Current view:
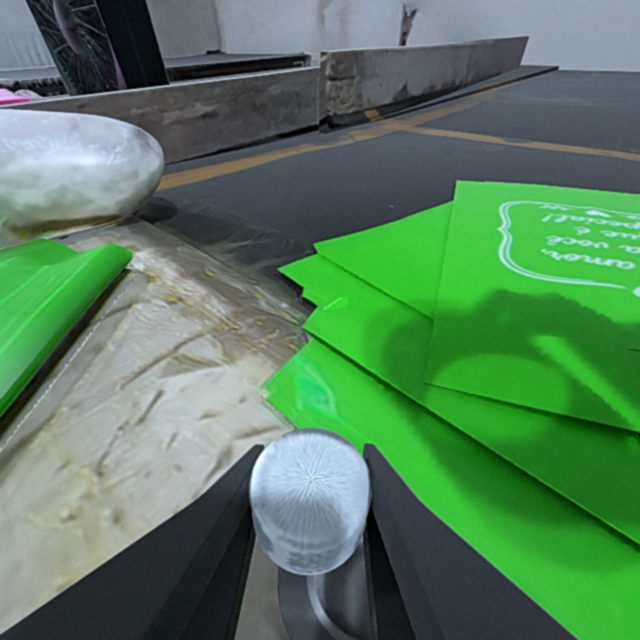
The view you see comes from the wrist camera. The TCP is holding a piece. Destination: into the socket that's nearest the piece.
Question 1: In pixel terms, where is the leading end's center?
[309, 507]
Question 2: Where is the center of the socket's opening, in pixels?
[364, 572]
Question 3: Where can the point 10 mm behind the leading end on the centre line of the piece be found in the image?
[310, 492]
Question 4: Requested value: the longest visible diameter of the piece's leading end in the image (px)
121
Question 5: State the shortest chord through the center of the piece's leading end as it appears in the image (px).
112
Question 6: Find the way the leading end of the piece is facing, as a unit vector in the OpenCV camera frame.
[-0.03, 0.76, 0.65]
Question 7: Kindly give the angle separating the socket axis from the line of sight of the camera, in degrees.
15
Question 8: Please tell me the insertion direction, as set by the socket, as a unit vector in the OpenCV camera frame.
[0.03, 0.77, 0.64]
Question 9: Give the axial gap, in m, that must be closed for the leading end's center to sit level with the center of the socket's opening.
Can't tell exactly from nearly end-on: roughly 0.0280 to 0.0430 m. A look from the side would settle it.
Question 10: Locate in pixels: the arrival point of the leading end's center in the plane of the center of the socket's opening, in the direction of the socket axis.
[314, 546]
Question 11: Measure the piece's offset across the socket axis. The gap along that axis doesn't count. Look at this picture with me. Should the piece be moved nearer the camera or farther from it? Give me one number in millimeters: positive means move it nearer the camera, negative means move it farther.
+6.5 mm
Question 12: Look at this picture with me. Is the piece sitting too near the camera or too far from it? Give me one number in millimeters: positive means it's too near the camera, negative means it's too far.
-6.5 mm
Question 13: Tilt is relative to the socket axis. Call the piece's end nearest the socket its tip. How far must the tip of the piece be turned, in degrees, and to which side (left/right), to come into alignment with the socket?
4 degrees, right
